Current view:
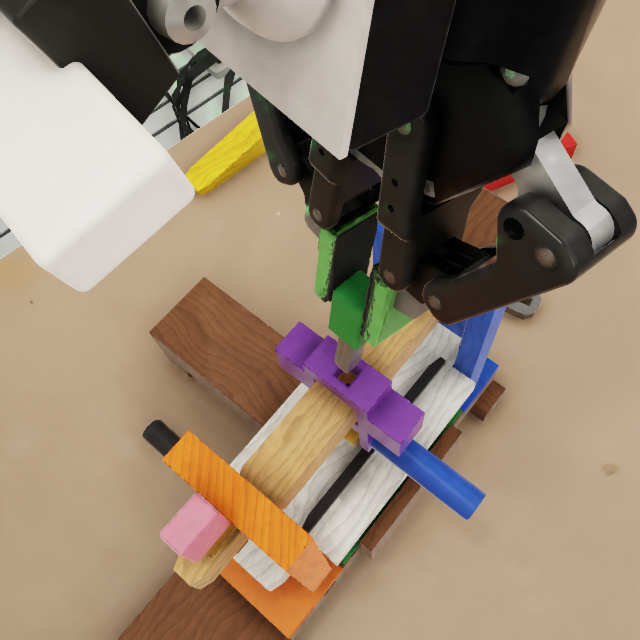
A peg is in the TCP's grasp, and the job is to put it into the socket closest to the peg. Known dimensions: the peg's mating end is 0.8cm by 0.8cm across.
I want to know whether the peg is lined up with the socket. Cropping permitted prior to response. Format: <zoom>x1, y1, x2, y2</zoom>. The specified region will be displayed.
<zoom>270, 310, 370, 410</zoom>
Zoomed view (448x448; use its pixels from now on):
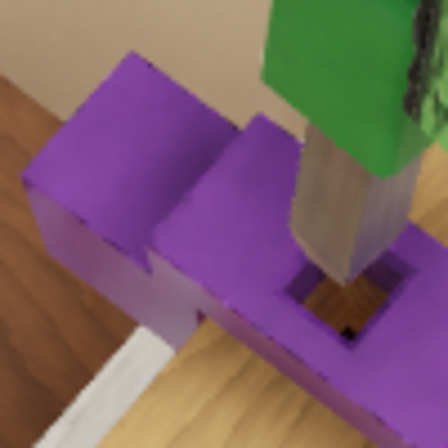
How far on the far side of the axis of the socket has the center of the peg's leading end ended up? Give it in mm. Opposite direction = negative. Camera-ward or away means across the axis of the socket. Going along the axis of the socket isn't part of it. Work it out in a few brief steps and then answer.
Bottom at [340, 255], socket at [343, 280]
Gap along the axis ≈ 8.3 mm
Pushed straight in, it lands at [344, 287]
Its miss has a component of 6.3 px closer to the camera
Scale that way ≈ 9.67 px/mm
Offset = 6.3 / 9.67 = 0.7 mm
=> -0.7
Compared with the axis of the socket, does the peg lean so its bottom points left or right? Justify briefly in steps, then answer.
Bottom at [340, 255]
30 mm back along its center line: [379, 71]
If it were straight, that would be at [327, 127]
The difference has a component of 58.6 px right
At about 11.64 px/mm, that's 58.6 / 11.64 = 5.0 mm
Its tail end leans asin(5.0 / 30) = 10° that way, so its bottom points left
=> left
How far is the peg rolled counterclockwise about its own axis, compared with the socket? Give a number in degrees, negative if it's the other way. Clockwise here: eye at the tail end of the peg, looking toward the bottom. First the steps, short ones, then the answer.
Across its bottom, its midline runs from [318, 236] to [363, 275]
Matched to the socket, that would run from [316, 237] to [365, 273]
So it's rolled about 4° clockwise
=> -4
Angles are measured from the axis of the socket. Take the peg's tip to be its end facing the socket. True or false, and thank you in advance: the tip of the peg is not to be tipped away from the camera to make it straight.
False
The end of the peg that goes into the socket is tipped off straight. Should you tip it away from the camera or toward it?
away
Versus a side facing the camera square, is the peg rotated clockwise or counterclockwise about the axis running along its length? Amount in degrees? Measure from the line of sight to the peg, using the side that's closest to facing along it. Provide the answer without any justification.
33° clockwise
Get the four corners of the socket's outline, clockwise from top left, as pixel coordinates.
[335, 218], [410, 273], [350, 344], [275, 288]
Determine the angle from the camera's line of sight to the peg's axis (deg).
33
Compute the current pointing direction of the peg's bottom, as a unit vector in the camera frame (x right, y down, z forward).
[-0.08, 0.59, 0.81]
